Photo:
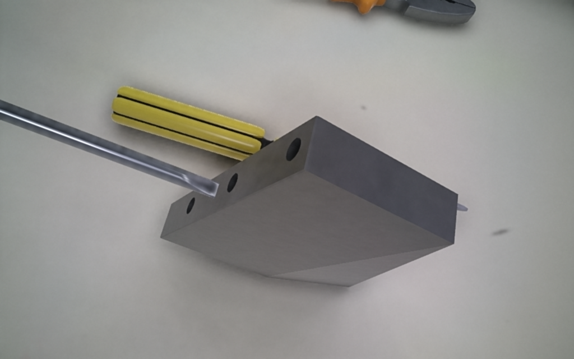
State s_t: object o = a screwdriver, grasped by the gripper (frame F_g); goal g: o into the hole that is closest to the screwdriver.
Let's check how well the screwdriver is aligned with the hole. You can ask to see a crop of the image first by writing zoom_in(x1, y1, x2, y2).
zoom_in(120, 110, 260, 250)
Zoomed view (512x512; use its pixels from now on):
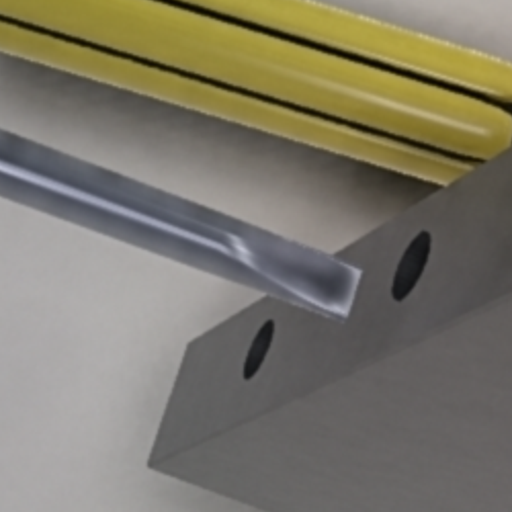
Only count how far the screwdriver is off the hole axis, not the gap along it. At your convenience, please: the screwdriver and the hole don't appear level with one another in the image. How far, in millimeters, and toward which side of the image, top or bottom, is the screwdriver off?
Toward the bottom, 4.2 mm
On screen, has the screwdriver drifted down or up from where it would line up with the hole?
Down
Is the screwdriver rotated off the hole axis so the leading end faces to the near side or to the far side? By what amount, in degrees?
6 degrees to the near side
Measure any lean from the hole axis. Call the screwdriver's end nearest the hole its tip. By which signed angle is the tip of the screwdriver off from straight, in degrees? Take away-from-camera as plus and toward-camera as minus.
-6°
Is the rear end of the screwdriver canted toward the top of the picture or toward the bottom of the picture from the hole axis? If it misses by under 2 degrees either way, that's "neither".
down
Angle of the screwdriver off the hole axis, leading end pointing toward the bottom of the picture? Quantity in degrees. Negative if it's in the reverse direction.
-3
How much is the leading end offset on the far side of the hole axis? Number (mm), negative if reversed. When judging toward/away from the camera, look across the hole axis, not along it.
-3.7
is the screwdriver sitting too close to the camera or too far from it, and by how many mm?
too close to the camera, 3.7 mm
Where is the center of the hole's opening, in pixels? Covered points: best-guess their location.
(411, 265)
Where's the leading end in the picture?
(353, 294)
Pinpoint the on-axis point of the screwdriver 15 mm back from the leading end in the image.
(180, 230)
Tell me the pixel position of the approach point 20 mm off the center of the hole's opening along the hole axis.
(198, 170)
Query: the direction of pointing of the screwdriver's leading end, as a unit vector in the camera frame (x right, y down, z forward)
[0.88, 0.35, 0.32]
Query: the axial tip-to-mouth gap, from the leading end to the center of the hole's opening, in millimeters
4.9
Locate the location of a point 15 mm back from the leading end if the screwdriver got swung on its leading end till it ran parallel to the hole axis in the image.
(187, 222)
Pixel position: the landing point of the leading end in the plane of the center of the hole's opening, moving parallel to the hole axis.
(404, 316)
